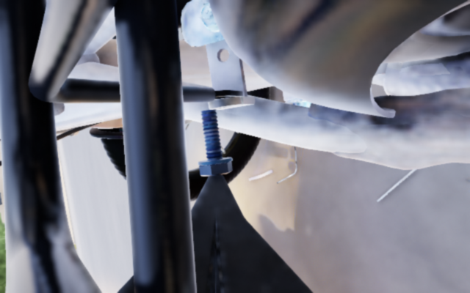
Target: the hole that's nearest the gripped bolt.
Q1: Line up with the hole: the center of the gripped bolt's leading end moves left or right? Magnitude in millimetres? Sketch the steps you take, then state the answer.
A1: Leading end at (208, 110), hole at (225, 106)
Gap along the axis ≈ 1.0 mm
Pushed straight in, it lands at (207, 107)
Its miss has a component of 17.6 px left
Scale that way ≈ 2.83 px/mm
Offset = 17.6 / 2.83 = 6.2 mm
Answer: Right, 6.2 mm

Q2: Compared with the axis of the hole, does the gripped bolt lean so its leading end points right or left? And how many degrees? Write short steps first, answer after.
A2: Leading end at (208, 110)
20 mm back along its center line: (216, 168)
If it were straight, that would be at (216, 168)
The difference has a component of 0.4 px left
At about 2.92 px/mm, that's 0.4 / 2.92 = 0.1 mm
Its rear end leans asin(0.1 / 20) = 0° that way
Answer: 0°

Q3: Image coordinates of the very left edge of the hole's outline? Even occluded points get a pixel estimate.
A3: (215, 108)

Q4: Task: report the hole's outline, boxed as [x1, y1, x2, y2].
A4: [215, 105, 235, 108]

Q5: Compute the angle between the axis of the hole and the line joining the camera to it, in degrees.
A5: 86°
